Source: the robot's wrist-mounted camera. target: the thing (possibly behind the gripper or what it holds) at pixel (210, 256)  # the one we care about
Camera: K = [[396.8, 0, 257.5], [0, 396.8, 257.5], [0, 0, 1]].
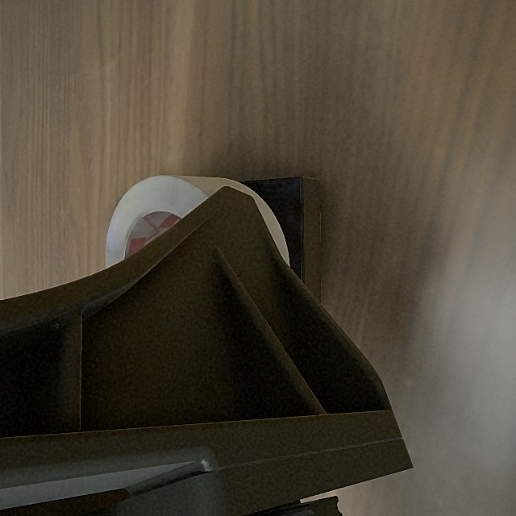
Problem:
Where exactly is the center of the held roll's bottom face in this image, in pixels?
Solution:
(217, 263)

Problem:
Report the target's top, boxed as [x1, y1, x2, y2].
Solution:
[134, 175, 305, 341]

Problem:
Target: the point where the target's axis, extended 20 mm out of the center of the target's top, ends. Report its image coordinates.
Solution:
(180, 261)

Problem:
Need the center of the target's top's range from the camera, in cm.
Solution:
18.1 cm

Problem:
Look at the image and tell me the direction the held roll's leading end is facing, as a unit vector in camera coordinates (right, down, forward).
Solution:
[0.57, -0.13, 0.81]

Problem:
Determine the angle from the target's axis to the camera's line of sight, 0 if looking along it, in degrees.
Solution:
38°

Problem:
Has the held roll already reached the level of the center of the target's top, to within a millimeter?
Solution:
no

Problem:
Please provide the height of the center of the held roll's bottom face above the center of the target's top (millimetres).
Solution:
16.5 mm

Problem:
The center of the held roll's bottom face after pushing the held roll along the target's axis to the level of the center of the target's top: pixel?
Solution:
(240, 258)

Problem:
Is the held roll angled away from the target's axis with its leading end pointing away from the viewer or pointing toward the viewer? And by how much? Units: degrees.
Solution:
toward, 5°

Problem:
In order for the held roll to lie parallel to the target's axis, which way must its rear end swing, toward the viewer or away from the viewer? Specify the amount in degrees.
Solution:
toward, 5°

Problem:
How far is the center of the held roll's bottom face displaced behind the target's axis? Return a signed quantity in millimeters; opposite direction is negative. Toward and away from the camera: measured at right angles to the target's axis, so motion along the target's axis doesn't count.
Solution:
-16.1

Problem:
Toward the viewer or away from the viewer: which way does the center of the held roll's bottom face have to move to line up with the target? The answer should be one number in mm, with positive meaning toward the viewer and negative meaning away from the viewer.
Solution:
-16.1

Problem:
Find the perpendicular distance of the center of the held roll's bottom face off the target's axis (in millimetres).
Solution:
16.4 mm
